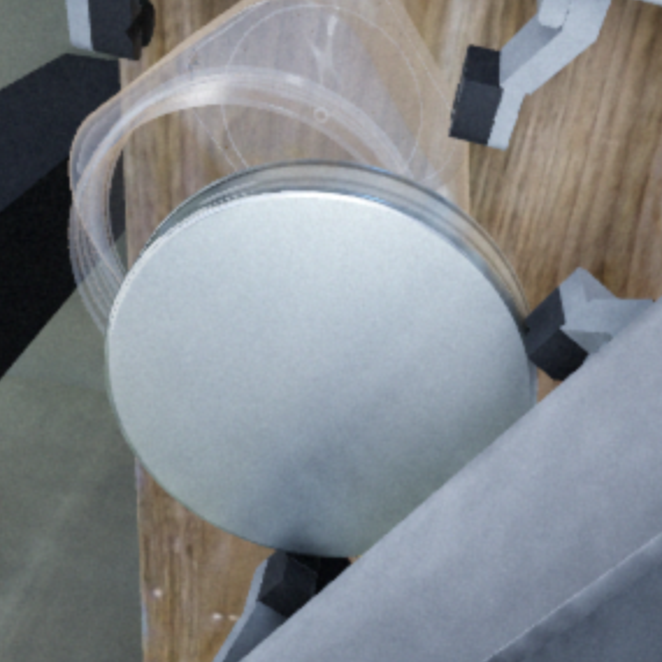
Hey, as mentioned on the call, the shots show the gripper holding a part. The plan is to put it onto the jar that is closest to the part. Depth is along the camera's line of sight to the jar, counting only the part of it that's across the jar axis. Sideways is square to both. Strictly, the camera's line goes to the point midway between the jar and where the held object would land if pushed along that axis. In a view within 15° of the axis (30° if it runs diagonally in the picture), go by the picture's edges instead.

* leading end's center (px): [330, 359]
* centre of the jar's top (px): [243, 274]
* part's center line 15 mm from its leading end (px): [320, 398]
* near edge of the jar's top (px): [295, 110]
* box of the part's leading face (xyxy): [124, 156, 535, 516]
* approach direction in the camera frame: [0.02, -0.54, 0.84]
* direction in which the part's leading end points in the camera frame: [0.02, -0.52, 0.85]
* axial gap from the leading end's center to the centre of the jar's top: 20.4 mm
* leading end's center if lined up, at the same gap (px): [222, 318]
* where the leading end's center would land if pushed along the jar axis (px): [341, 312]
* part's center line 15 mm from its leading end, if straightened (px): [320, 399]
